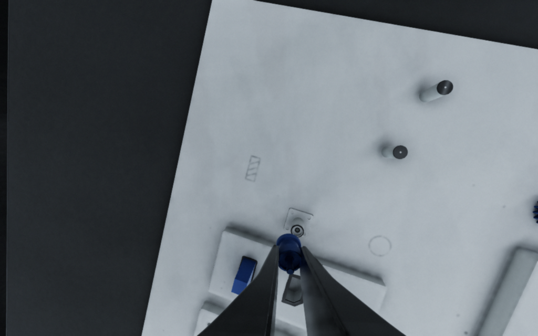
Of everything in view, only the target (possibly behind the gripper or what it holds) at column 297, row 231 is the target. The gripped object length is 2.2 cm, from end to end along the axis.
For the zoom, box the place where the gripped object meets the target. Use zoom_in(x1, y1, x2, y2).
zoom_in(230, 200, 330, 300)
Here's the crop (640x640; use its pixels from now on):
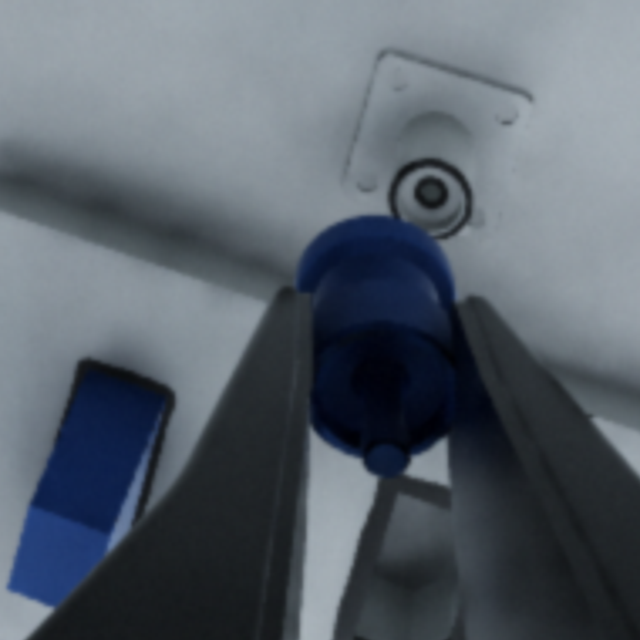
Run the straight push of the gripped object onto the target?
No. Swing the gripped object's tail end 8° left and 9° closer to the camera, pivoting on its leading end. Move the gripped object 4.1 mm right and 2.6 mm closer to the camera. Then push it straight on.
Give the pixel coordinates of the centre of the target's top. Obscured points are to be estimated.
(430, 201)
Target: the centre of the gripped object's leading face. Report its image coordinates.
(373, 282)
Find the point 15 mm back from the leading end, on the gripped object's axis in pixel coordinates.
(382, 396)
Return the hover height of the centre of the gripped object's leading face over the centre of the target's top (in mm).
14.4
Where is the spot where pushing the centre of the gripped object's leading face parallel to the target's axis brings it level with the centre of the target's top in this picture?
(385, 218)
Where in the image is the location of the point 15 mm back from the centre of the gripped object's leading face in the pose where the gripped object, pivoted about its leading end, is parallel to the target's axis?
(358, 365)
